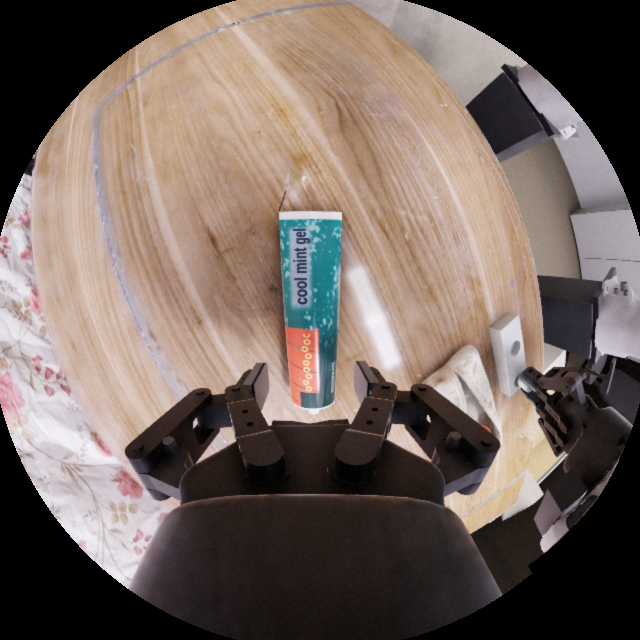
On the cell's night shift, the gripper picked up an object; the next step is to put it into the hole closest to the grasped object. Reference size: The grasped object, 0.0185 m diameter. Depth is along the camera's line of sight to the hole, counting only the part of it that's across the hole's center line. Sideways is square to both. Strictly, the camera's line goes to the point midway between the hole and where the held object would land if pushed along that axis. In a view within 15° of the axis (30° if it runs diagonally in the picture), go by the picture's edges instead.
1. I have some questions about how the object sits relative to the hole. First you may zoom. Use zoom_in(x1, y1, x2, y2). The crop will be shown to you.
zoom_in(480, 320, 580, 420)
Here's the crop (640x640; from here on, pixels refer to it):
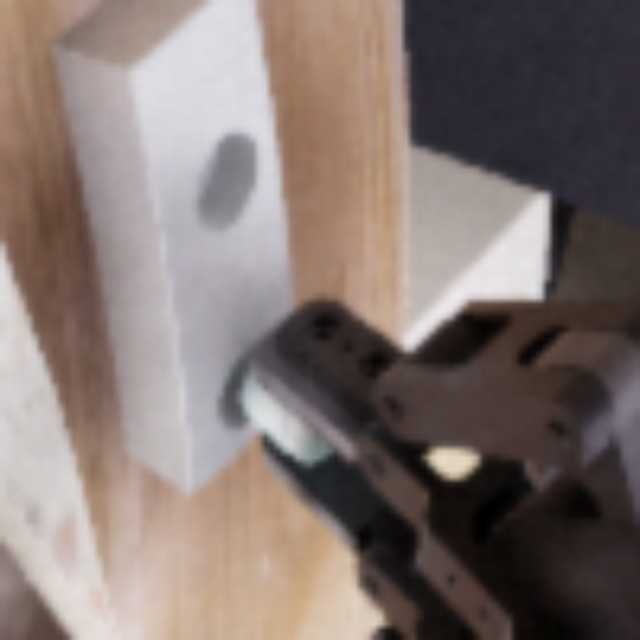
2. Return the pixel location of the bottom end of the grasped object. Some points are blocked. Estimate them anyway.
(275,378)
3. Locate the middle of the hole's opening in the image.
(249,385)
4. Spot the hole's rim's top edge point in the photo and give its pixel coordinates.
(270,341)
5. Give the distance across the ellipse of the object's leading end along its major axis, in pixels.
90 px
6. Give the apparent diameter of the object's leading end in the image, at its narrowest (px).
50 px
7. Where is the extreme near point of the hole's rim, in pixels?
(229,374)
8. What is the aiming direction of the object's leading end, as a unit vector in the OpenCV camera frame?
[0.17, -0.30, 0.94]
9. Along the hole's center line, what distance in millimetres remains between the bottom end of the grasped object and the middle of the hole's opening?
4.2 mm
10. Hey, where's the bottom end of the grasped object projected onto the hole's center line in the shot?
(262,393)
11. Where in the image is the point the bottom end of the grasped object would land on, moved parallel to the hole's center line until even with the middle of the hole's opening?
(262,371)
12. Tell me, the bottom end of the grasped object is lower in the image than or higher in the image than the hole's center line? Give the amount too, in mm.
higher, 3.8 mm
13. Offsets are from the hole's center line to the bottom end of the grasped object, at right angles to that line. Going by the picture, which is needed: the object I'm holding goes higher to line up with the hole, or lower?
lower
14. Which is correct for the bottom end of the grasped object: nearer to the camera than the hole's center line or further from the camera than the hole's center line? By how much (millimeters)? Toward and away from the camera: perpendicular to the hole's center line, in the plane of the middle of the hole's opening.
Can't tell exactly from this view: probably between 0.0 mm and 12.0 mm further. I'd look again from closer, or from another side.
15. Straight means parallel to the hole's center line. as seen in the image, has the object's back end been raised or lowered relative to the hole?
it's been lowered.
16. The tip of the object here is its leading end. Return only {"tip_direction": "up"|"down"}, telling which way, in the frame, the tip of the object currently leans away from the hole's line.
{"tip_direction": "up"}
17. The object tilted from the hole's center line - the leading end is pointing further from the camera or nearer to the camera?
further
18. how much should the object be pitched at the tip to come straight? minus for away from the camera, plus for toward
+8°
